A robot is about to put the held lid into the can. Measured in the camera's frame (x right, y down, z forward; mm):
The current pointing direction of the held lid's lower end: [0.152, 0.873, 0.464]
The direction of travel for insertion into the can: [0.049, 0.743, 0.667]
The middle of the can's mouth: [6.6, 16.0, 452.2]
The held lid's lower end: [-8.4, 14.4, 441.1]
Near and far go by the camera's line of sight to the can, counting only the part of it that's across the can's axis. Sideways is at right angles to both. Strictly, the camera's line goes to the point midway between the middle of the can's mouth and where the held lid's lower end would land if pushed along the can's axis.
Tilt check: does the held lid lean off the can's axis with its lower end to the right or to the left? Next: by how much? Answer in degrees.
Right, 5°
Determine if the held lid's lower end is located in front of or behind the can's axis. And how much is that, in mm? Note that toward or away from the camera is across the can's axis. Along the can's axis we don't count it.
In front, 6.4 mm
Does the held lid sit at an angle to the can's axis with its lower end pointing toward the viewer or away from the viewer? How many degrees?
Toward, 14°
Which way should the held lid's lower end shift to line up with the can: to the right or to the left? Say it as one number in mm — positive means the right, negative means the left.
14.9
